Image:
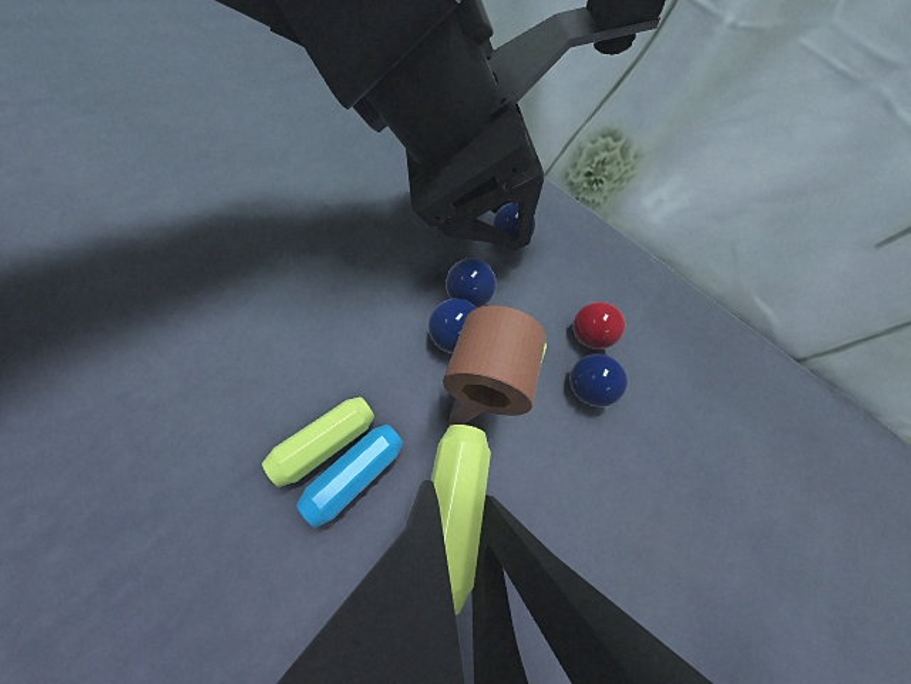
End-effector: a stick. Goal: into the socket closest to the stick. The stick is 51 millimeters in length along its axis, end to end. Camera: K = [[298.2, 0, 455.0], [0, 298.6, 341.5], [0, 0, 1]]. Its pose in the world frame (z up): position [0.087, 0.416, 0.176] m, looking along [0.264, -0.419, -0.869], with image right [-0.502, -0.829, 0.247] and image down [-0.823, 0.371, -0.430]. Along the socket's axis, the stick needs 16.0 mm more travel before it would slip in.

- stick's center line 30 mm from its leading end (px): (451, 522)
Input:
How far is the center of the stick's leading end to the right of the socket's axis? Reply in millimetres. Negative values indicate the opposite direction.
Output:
-3.3
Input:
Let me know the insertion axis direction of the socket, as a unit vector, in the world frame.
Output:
[0.65, -0.76, 0.00]
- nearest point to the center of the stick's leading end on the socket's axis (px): (475, 434)
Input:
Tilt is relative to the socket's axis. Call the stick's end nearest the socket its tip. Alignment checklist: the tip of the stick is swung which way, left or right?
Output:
left
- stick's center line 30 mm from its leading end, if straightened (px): (440, 518)
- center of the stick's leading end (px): (467, 430)
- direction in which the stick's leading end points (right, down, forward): [0.19, -0.84, 0.50]
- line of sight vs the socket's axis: 68.6°
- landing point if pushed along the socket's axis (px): (478, 391)
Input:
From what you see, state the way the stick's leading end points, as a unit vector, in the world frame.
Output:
[0.73, -0.68, -0.03]
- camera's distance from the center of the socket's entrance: 12.4 cm
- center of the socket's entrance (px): (485, 396)
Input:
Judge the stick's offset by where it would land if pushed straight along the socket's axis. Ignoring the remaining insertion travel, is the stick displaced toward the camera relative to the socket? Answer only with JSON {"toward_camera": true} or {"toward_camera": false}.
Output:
{"toward_camera": true}
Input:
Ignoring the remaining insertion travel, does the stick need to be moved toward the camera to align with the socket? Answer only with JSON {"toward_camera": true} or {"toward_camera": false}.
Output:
{"toward_camera": false}
